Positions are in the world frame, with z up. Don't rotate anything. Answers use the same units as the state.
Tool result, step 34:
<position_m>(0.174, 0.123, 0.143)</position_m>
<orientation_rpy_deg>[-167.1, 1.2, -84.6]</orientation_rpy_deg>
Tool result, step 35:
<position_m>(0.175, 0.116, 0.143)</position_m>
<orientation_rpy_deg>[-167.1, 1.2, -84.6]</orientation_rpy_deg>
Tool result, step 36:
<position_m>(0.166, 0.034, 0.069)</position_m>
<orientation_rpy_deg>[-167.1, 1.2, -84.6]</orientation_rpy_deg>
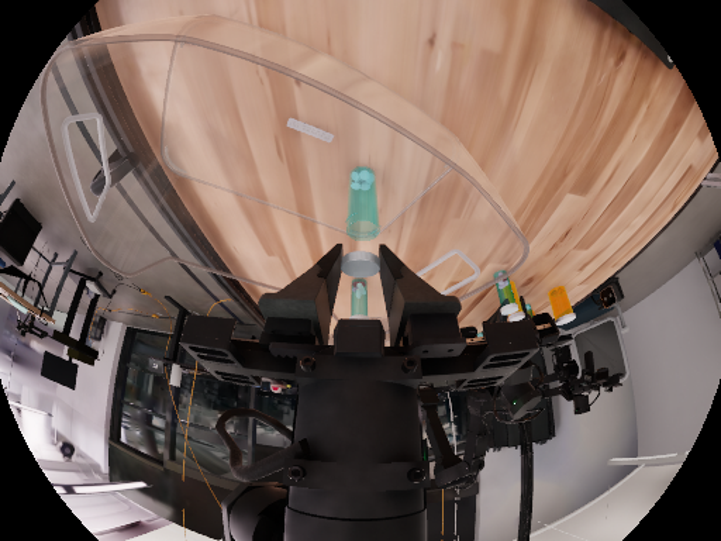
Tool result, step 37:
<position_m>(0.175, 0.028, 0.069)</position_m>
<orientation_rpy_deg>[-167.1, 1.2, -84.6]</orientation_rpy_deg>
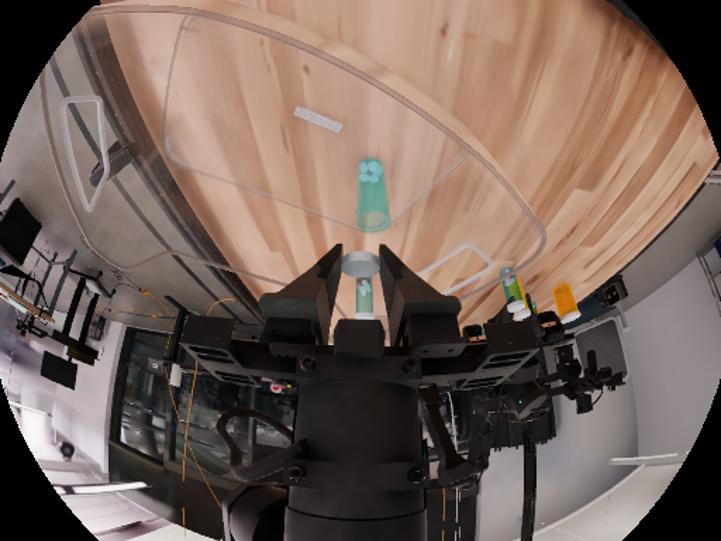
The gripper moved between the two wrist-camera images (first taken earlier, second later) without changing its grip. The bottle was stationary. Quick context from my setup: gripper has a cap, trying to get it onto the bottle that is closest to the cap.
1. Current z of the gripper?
0.069
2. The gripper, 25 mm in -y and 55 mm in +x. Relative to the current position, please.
(0.055, -0.025, 0.000)
